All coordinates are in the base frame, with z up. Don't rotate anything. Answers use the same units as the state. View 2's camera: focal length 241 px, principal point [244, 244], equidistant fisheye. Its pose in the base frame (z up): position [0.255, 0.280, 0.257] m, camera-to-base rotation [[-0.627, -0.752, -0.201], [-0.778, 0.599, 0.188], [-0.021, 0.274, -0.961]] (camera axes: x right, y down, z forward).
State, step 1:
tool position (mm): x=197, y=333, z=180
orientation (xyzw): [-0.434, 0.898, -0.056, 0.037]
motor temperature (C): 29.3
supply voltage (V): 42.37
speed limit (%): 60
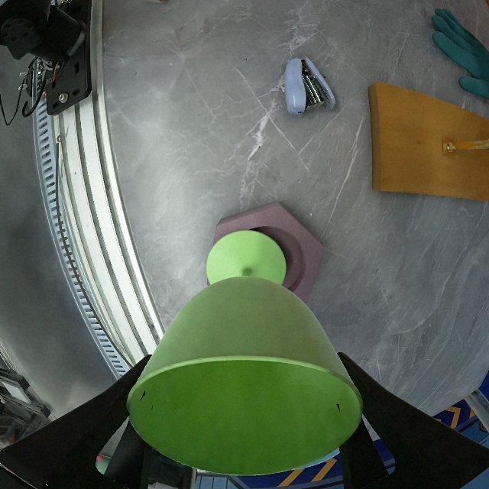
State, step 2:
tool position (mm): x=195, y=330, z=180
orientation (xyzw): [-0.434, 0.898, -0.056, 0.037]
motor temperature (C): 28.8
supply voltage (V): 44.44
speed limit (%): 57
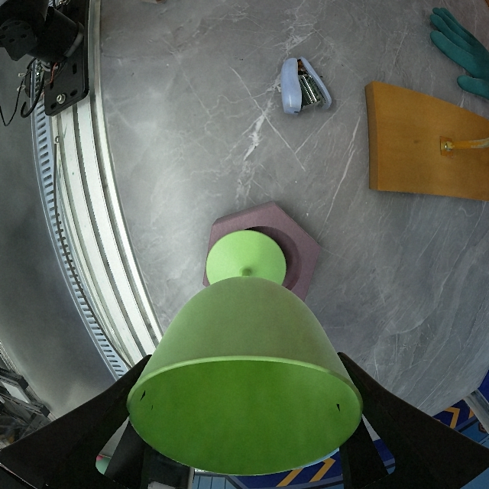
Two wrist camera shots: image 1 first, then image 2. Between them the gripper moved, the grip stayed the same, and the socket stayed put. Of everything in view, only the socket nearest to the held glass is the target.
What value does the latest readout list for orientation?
[-0.434, 0.898, -0.056, 0.037]
